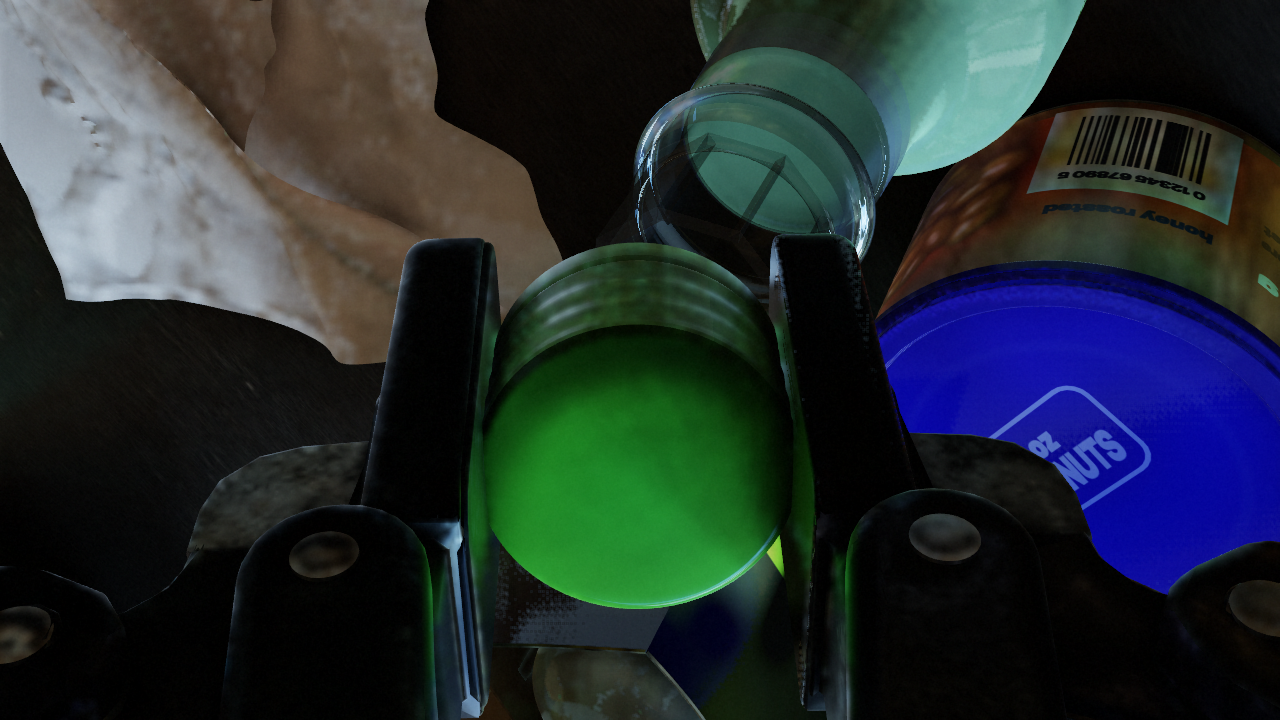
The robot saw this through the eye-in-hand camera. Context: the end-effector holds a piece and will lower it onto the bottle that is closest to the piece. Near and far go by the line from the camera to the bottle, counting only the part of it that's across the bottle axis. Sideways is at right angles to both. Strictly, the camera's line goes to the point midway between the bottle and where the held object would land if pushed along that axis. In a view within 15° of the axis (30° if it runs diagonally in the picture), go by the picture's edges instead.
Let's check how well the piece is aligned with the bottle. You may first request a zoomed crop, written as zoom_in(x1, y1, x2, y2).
zoom_in(340, 90, 870, 620)
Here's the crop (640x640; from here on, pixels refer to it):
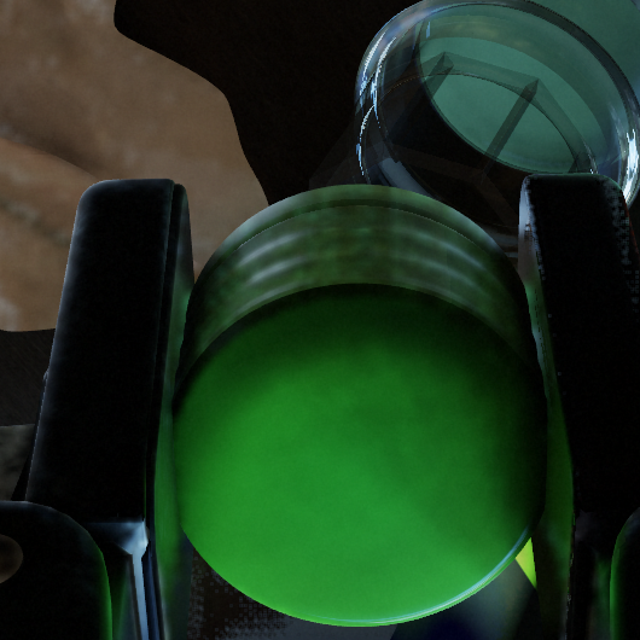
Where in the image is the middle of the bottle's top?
(420, 255)
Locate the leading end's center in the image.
(359, 347)
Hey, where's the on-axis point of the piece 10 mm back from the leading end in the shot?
(359, 410)
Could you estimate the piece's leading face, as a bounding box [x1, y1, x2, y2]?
[182, 182, 534, 500]
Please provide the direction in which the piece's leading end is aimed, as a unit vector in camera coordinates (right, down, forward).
[0.00, -0.42, 0.91]
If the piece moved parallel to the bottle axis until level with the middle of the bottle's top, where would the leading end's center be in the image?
(416, 254)
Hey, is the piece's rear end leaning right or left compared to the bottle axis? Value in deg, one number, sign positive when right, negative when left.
+13
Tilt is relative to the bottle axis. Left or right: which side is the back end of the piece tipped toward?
Right
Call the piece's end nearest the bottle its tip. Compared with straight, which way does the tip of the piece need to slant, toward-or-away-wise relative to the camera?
Toward the camera
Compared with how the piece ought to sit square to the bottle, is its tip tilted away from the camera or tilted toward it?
Away from the camera
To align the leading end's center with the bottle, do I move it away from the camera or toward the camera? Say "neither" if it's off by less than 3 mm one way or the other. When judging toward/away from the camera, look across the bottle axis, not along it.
neither
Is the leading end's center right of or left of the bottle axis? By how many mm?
left, 0.3 mm
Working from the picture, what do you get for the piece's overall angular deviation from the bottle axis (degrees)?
27°
